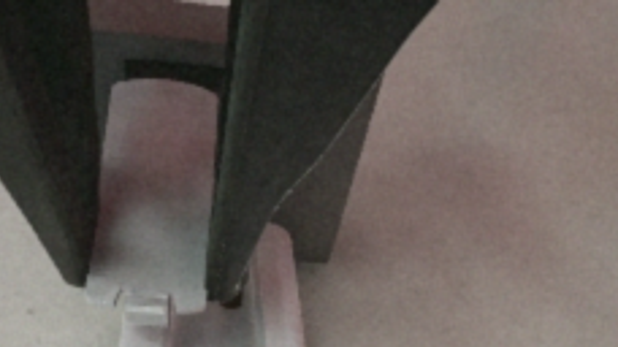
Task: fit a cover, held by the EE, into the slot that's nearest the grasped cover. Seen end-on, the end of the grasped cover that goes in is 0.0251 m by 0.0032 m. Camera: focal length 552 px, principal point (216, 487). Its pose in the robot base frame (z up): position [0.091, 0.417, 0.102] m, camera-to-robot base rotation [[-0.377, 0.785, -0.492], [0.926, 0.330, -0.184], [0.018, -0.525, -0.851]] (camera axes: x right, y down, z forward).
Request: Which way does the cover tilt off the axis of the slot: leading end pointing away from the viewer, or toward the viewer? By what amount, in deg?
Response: 16 deg toward

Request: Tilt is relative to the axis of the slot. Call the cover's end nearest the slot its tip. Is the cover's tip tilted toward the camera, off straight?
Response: Yes.

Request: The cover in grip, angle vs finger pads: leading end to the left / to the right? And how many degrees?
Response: 0 deg

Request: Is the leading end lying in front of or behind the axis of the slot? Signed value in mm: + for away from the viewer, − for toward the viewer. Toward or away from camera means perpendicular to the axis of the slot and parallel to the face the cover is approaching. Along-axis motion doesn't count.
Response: -1.2

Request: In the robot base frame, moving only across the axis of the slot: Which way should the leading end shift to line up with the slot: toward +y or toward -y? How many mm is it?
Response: 2.6 mm +y

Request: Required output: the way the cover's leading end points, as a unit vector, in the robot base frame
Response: [-0.91, -0.32, 0.27]

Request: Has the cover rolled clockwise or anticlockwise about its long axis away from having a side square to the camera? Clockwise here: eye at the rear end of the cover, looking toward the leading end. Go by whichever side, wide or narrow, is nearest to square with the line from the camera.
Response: Anticlockwise

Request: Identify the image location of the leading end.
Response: (166, 84)

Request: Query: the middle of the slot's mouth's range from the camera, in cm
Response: 17.3 cm

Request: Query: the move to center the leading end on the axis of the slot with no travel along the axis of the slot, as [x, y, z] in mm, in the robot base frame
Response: [-1.0, 2.6, -1.7]

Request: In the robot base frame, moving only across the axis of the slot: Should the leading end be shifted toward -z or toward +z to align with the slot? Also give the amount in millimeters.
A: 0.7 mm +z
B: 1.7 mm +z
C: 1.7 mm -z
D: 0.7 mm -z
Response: C

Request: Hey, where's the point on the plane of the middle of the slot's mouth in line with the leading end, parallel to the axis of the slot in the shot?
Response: (168, 68)

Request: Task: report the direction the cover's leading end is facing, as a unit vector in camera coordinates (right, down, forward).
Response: [0.05, -0.96, 0.27]

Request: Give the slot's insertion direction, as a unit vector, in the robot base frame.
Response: [-0.93, -0.37, 0.00]

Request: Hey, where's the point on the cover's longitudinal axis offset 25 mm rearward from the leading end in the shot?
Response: (158, 167)

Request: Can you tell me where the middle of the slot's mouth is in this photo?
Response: (179, 76)

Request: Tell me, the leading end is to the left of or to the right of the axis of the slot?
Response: Left

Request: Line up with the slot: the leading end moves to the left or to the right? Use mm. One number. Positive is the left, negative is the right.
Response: -3.0

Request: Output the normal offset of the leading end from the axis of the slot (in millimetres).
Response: 3.2
